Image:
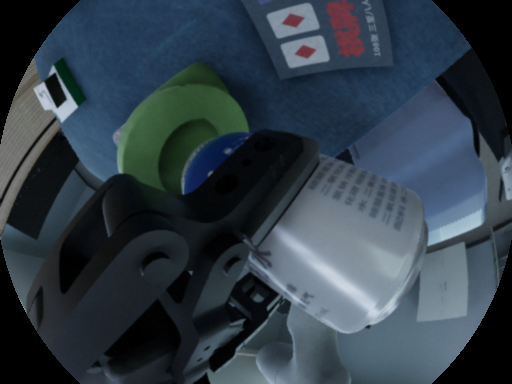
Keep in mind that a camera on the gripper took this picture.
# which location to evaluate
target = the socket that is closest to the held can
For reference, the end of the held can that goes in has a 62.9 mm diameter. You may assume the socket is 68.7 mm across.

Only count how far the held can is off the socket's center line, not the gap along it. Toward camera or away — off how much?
3 mm toward the camera.
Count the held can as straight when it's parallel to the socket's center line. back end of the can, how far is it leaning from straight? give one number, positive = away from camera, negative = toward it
-1.7°
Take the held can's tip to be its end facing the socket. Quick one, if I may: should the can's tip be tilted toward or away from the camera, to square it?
Toward
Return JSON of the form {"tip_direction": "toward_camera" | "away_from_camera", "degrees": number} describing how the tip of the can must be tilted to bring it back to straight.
{"tip_direction": "toward_camera", "degrees": 1.7}
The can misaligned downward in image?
Yes
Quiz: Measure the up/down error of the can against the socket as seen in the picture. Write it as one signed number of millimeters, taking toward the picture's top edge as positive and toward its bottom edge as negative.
-3 mm
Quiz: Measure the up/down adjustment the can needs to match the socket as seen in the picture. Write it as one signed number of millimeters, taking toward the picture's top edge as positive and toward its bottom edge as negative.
+3 mm
